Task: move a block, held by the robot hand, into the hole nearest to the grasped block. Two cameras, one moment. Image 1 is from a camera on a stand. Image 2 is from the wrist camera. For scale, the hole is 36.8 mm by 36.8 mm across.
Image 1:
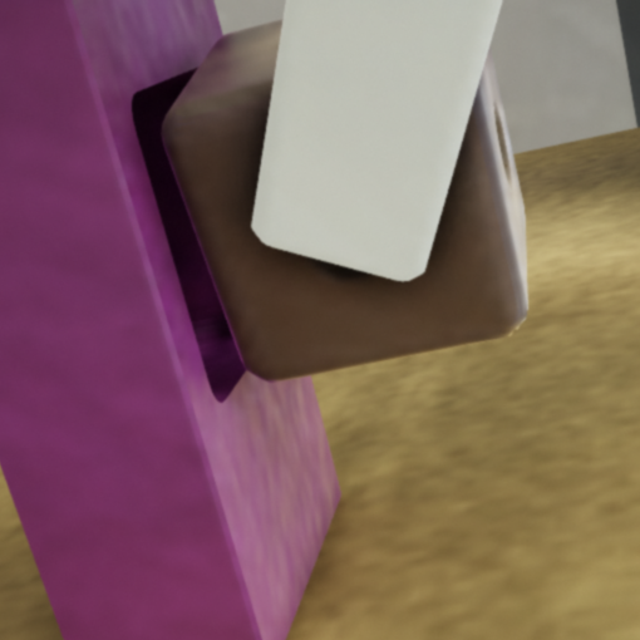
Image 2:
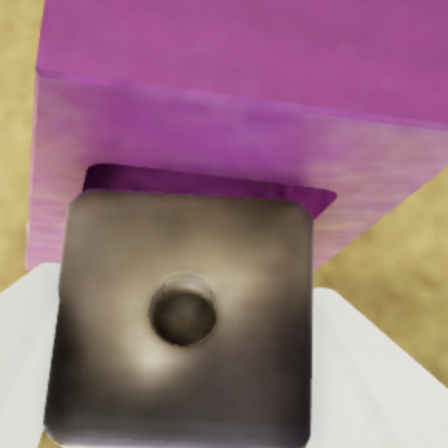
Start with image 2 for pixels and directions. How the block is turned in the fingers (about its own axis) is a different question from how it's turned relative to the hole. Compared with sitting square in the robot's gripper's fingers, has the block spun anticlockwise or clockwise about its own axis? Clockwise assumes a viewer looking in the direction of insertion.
Anticlockwise
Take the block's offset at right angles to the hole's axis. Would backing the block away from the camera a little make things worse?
No
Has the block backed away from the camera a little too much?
No
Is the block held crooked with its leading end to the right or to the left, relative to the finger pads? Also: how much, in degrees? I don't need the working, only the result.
Left, 1°
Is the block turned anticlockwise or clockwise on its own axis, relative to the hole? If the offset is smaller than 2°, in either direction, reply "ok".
Anticlockwise
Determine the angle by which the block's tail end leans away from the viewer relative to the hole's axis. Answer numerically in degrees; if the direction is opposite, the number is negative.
-1
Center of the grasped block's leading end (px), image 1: (227, 209)
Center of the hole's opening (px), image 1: (213, 225)
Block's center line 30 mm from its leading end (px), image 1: (462, 155)
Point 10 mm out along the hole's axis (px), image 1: (289, 209)
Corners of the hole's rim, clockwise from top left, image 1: (125, 96), (211, 61), (279, 322), (217, 411)
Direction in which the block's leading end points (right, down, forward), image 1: [-0.96, 0.17, 0.23]
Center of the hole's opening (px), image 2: (196, 213)
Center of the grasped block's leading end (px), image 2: (193, 224)
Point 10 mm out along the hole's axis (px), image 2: (192, 275)
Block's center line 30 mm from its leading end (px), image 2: (180, 423)
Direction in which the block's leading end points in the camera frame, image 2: [0.04, -0.93, 0.37]
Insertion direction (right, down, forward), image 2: [0.05, -0.93, 0.36]
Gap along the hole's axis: 2 mm
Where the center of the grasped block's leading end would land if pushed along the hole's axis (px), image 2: (194, 209)
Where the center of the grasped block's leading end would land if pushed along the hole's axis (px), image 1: (208, 213)
